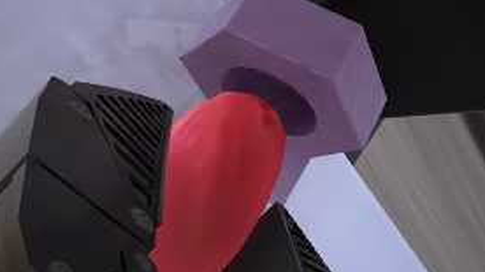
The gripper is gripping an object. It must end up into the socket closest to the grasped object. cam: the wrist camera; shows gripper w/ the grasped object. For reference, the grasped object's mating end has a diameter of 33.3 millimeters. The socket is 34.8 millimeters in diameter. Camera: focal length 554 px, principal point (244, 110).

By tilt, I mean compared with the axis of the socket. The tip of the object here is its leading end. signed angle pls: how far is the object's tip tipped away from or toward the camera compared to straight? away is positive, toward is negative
-13°

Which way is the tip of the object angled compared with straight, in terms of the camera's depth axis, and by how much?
Toward the camera, 13°

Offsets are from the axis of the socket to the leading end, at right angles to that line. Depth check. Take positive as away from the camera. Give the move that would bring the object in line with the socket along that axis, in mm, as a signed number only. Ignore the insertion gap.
+9.5

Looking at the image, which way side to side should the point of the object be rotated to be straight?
Left
